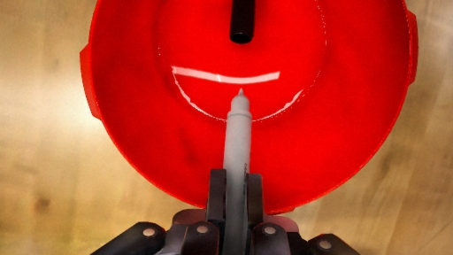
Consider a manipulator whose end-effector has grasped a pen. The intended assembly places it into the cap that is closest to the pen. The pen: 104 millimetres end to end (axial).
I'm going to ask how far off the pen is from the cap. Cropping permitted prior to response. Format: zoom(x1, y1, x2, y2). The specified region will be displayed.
zoom(150, 20, 310, 180)
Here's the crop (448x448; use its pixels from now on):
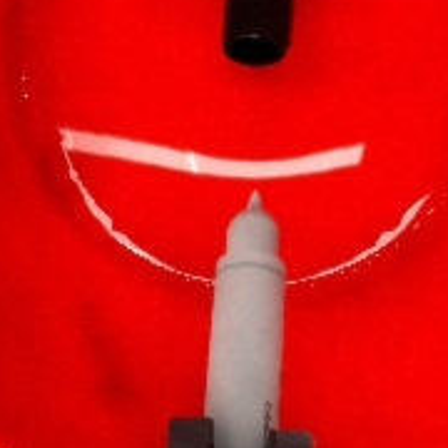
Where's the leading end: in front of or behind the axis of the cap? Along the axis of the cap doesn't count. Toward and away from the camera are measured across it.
In front
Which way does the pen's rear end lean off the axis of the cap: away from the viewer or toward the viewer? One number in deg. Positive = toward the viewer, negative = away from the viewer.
11
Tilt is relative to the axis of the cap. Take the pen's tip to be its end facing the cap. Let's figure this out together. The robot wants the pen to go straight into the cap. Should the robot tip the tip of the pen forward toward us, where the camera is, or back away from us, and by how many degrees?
Forward toward us, 11 degrees.
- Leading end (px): (255, 191)
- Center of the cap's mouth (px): (254, 52)
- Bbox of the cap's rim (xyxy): [226, 38, 282, 65]
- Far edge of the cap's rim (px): (253, 65)
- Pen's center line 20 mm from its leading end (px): (249, 293)
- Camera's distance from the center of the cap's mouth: 24.5 cm
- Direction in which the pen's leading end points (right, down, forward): [0.07, -0.88, 0.47]
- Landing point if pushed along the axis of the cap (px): (265, 45)
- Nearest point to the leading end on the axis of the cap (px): (244, 196)
